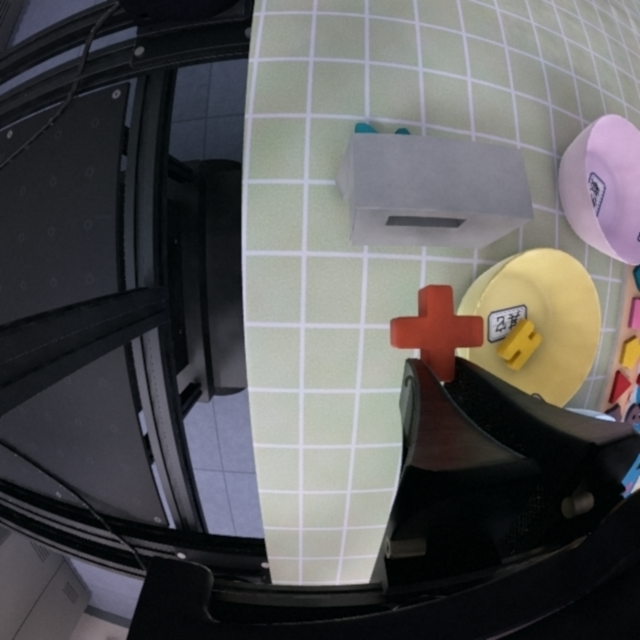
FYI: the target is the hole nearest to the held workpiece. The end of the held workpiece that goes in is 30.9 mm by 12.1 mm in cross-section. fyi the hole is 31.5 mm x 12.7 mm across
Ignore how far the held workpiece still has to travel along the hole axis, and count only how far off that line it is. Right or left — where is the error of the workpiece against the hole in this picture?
Right
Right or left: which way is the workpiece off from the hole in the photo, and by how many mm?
Right, 1.9 mm
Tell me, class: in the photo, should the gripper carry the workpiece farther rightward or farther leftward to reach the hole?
It should carry it farther leftward.
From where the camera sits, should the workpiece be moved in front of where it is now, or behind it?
behind
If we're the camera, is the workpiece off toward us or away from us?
toward us
